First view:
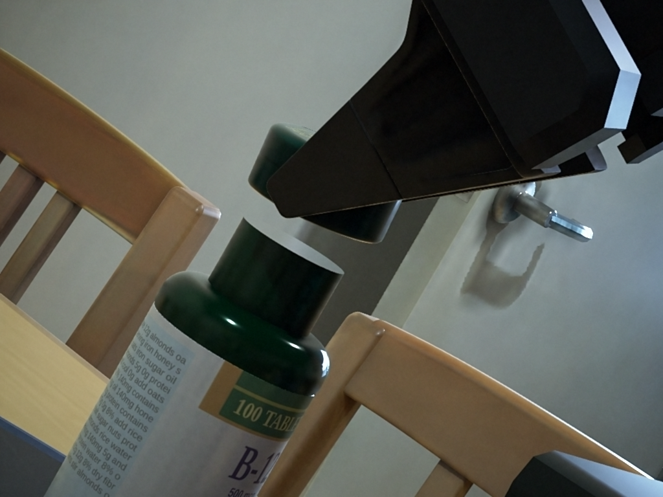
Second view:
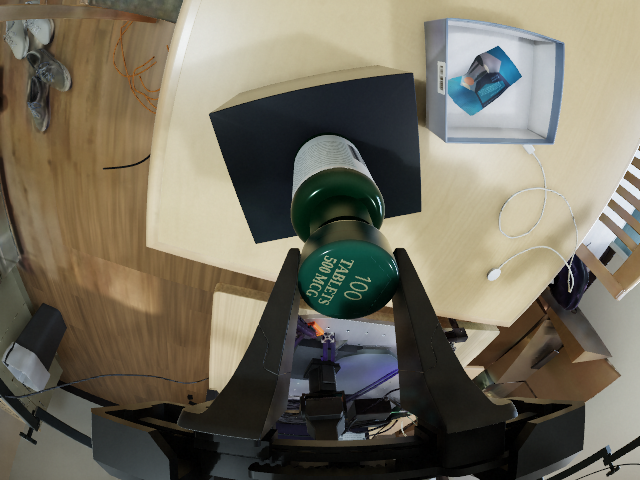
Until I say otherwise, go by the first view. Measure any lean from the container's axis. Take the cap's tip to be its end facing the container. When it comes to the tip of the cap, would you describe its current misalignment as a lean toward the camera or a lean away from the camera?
Away
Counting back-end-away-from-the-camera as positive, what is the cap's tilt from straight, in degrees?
-3 degrees
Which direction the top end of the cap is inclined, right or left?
It is inclined to the left.
